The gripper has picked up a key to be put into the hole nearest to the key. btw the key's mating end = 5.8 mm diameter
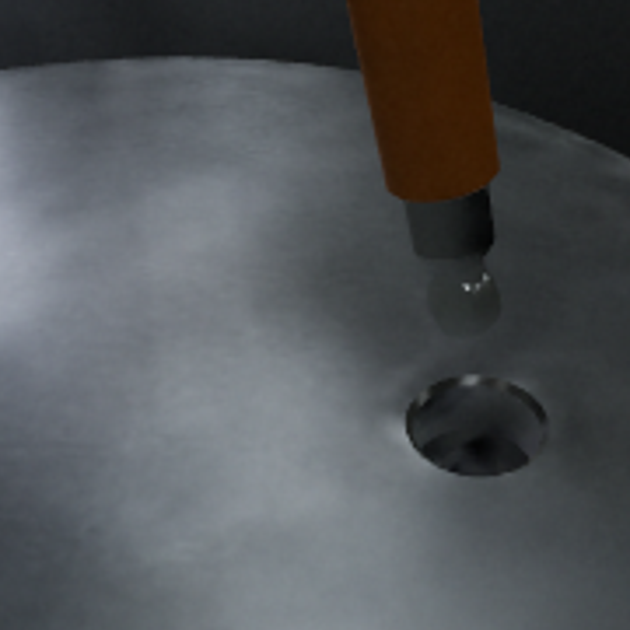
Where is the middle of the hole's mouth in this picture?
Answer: (477, 424)
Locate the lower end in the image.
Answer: (468, 325)
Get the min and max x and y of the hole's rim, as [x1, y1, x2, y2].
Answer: [411, 380, 542, 472]
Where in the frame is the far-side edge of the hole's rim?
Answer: (480, 380)
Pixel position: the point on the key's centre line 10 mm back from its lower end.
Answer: (446, 197)
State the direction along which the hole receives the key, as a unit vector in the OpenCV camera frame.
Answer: [-0.03, 0.67, 0.74]
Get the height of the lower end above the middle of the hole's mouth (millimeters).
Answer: 15.7
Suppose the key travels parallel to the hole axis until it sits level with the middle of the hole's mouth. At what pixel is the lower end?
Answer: (458, 467)
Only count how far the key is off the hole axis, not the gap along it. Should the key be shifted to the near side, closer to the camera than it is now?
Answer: No
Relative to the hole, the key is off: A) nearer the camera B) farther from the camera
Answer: A
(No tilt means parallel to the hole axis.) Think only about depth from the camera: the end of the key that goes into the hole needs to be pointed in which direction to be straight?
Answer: Away from the camera
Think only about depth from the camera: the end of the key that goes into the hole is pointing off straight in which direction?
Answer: Toward the camera
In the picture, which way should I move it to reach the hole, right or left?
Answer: right
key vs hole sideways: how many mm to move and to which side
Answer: 1.4 mm, right
